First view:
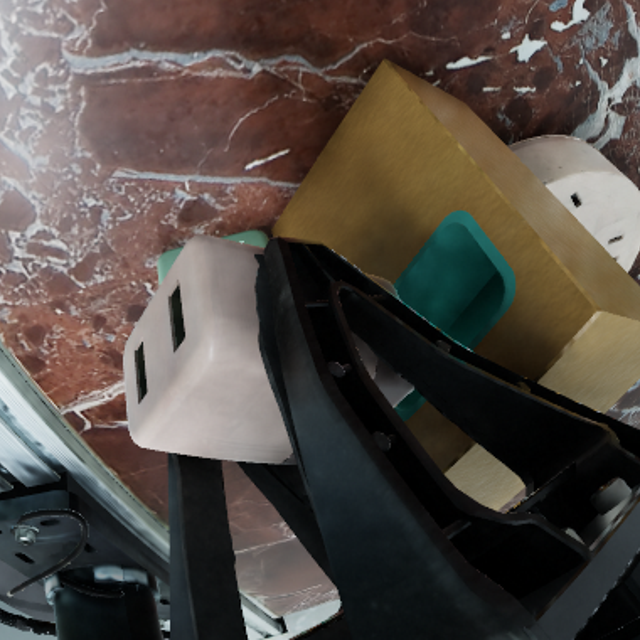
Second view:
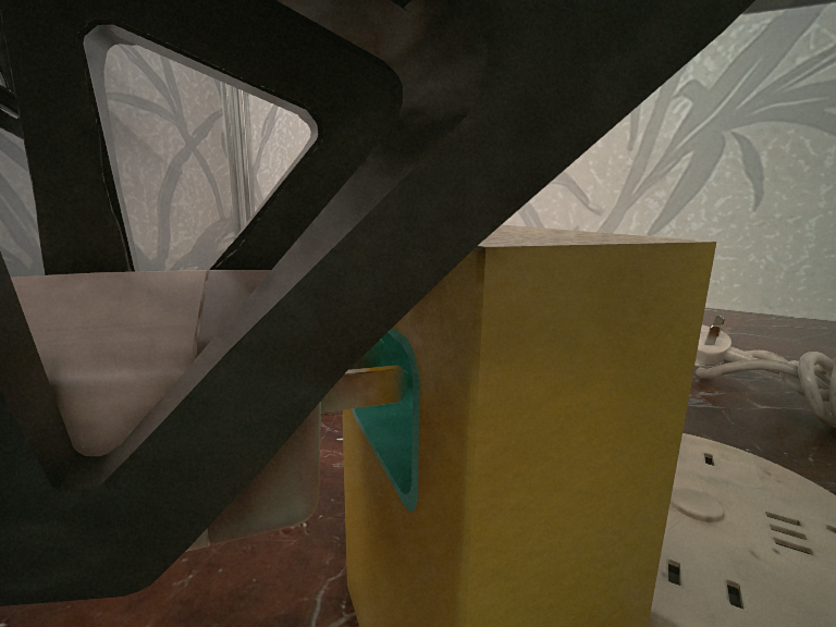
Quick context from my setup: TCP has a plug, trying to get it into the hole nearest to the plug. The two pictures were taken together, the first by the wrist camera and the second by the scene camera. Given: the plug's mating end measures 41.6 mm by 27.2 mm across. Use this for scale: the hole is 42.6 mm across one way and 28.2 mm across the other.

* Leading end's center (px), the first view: (411, 382)
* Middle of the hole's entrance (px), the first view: (427, 317)
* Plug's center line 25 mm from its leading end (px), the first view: (322, 371)
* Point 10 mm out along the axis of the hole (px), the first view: (395, 309)
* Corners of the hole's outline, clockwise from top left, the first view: (455, 212), (514, 292), (399, 420), (359, 335)
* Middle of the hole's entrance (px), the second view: (374, 386)
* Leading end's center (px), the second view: (393, 365)
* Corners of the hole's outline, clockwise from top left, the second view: (348, 299), (413, 353), (411, 509), (351, 405)
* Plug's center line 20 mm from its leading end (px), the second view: (274, 377)
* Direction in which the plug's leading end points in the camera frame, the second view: [0.92, -0.05, 0.38]
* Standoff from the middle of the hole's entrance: 0.2 mm
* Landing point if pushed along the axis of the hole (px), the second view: (395, 365)
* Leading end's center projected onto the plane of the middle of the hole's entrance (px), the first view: (411, 382)

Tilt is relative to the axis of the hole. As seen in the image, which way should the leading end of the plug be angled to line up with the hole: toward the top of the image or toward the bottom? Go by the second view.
top

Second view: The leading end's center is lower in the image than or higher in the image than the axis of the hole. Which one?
Higher

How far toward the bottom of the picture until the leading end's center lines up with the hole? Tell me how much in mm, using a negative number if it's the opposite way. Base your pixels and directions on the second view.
3.3

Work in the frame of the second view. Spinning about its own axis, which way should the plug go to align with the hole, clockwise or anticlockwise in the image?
It should go anticlockwise.

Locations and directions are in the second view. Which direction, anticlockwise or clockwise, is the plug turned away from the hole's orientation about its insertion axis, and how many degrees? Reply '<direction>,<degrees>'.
clockwise,7

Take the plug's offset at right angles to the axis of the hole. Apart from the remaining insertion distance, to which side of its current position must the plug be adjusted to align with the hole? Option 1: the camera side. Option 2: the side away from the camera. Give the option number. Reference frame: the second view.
2

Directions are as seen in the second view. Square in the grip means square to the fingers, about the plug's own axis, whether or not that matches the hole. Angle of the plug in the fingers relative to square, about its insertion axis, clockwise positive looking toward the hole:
+2°

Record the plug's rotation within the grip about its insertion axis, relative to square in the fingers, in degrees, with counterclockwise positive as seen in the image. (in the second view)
-2°

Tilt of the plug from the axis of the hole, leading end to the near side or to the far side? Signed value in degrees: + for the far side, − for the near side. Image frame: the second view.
1
